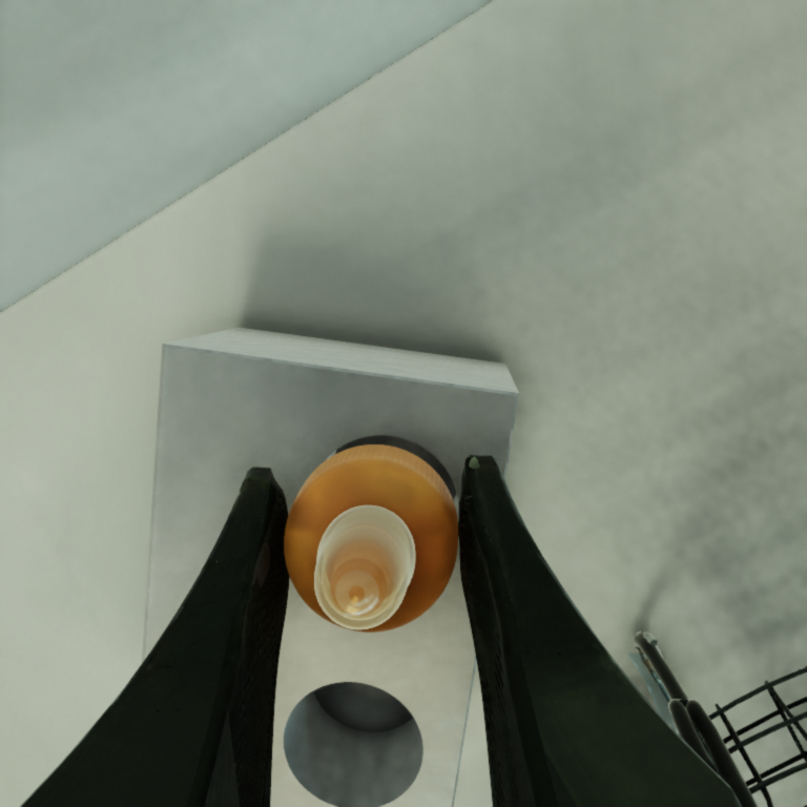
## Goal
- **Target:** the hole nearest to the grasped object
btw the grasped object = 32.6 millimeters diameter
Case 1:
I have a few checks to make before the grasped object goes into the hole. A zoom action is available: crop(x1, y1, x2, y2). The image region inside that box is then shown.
crop(130, 240, 620, 730)
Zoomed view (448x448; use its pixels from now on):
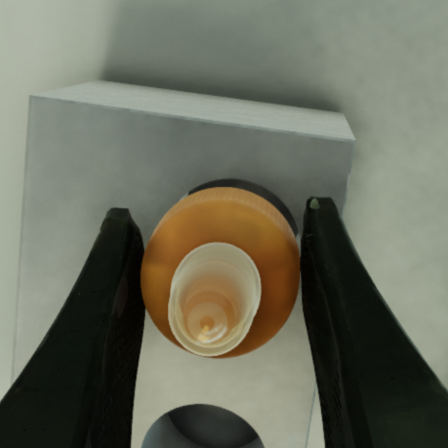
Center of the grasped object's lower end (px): (223, 262)
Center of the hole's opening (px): (231, 245)
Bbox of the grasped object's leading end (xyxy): [148, 187, 299, 338]
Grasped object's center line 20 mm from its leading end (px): (217, 277)
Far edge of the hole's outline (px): (209, 306)
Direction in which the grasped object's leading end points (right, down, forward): [0.02, 0.04, 1.00]
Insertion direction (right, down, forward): [0.09, -0.17, 0.98]
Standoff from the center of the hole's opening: 17 mm
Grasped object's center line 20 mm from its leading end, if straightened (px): (210, 299)
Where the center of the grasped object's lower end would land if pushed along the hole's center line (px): (232, 238)

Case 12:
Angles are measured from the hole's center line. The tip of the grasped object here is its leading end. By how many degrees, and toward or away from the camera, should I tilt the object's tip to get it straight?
13 degrees, toward the camera.

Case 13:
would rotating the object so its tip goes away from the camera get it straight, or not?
no

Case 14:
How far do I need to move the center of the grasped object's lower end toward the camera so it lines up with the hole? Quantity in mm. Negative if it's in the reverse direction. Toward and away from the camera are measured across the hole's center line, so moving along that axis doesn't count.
-2

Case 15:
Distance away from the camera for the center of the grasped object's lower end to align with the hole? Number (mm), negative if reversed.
2
